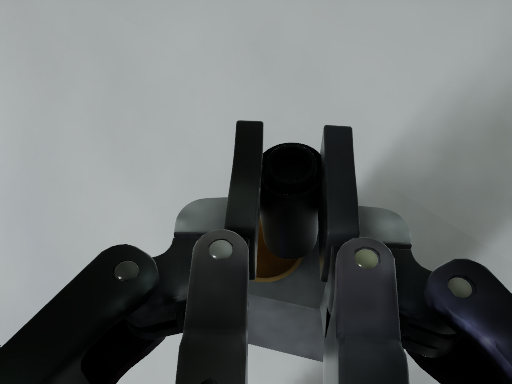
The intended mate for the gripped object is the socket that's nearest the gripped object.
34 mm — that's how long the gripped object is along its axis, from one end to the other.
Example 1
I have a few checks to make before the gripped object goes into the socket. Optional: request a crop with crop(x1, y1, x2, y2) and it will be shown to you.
crop(200, 120, 380, 300)
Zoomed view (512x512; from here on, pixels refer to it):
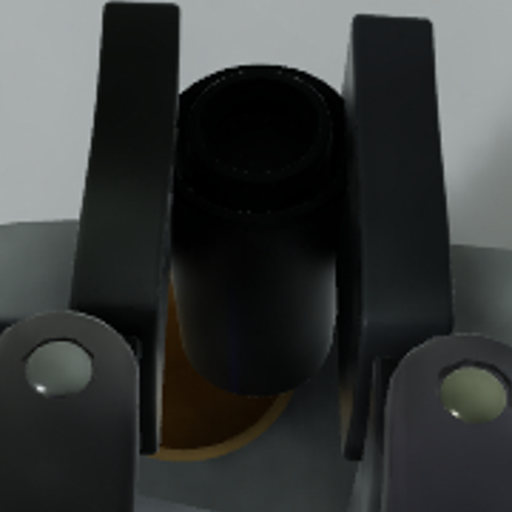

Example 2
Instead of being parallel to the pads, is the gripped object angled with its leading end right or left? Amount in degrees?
2 deg right

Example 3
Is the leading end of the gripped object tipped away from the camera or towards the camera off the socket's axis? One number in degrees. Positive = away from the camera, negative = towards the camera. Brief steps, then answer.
Leading end at [256, 333]
30 mm back along its center line: [260, 149]
If it were straight, that would be at [226, 164]
The difference has a component of 10.0 px away from the camera
At about 8.42 px/mm, that's 10.0 / 8.42 = 1.2 mm
Its back end leans asin(1.2 / 30) = 2° that way, so its leading end points towards the camera
Answer: -2

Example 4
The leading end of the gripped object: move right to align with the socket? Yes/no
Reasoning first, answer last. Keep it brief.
Leading end at [256, 333], socket at [191, 358]
Gap along the axis ≈ 3.5 mm
Pushed straight in, it lands at [259, 350]
Its miss has a component of 68.4 px right
Scale that way ≈ 9.08 px/mm
Offset = 68.4 / 9.08 = 7.5 mm
Answer: No
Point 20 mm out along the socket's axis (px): [166, 256]
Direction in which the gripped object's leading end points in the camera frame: [0.04, 0.64, 0.77]
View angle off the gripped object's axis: 35 deg
